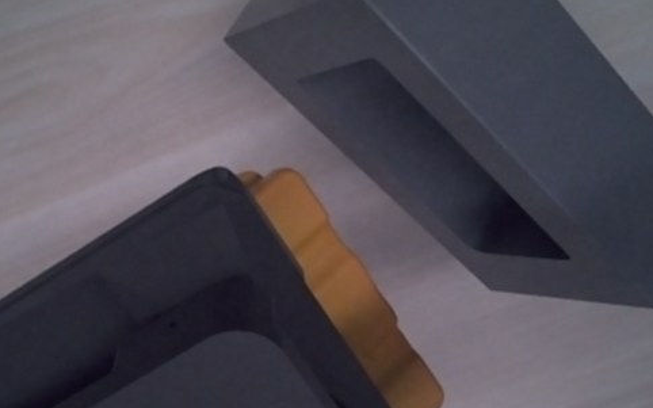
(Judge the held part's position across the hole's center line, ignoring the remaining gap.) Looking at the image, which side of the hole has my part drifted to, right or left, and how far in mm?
Left, 4.2 mm

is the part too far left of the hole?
yes

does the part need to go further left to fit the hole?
no

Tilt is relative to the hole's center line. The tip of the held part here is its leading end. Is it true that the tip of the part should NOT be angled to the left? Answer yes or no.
no

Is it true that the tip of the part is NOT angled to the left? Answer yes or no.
yes

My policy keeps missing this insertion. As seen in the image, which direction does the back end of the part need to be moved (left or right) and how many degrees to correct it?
Right, 15 degrees

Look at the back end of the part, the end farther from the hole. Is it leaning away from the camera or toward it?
Toward it
